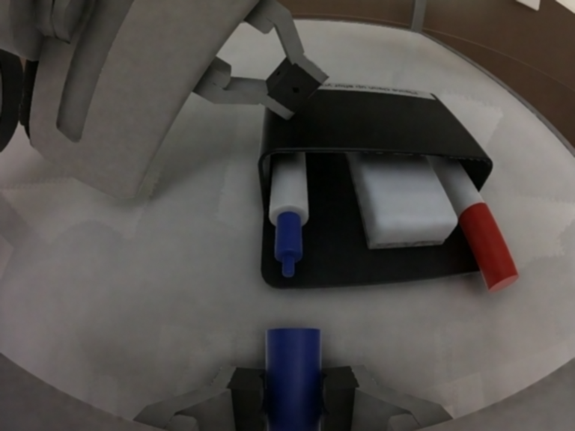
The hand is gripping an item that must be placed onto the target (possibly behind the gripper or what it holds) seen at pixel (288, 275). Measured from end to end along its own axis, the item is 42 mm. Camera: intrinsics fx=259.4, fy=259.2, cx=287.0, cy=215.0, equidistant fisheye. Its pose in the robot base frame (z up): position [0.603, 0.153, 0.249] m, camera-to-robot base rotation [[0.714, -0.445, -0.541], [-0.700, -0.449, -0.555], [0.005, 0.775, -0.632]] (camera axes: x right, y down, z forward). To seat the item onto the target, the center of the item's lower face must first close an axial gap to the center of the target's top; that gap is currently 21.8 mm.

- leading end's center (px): (293, 331)
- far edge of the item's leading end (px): (293, 333)
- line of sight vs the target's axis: 64°
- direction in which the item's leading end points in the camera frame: [0.00, -0.86, 0.52]
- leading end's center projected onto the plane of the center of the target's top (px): (292, 275)
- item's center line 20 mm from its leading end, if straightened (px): (294, 387)
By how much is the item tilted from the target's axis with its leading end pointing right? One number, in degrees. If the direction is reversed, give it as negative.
0
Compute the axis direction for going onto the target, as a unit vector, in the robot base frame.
[0.00, 0.00, -1.00]
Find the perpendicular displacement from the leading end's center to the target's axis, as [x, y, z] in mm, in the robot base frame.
[-1.2, 1.2, 0.0]
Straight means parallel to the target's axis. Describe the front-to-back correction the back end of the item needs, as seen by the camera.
Leaning toward the camera
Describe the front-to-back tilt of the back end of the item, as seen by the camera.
Leaning away from the camera
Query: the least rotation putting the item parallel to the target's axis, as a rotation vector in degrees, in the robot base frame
[-6, 6, 0]
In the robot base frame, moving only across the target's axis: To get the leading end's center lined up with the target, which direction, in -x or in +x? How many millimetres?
1.2 mm -x
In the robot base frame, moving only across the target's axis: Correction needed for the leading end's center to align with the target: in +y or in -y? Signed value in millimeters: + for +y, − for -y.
1.2
